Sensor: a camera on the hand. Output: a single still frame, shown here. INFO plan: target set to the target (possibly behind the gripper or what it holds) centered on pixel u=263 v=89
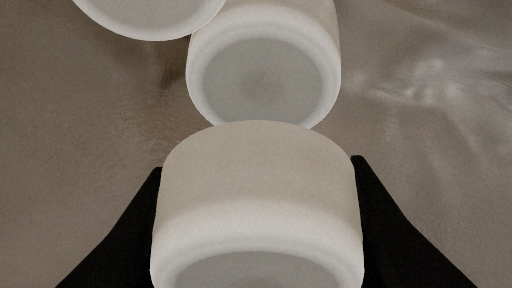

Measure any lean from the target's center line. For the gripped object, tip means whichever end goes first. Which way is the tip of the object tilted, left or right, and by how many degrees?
Left, 2 degrees

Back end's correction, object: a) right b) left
b

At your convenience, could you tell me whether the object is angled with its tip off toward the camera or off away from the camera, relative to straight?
Toward

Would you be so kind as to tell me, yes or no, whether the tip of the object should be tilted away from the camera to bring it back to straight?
Yes
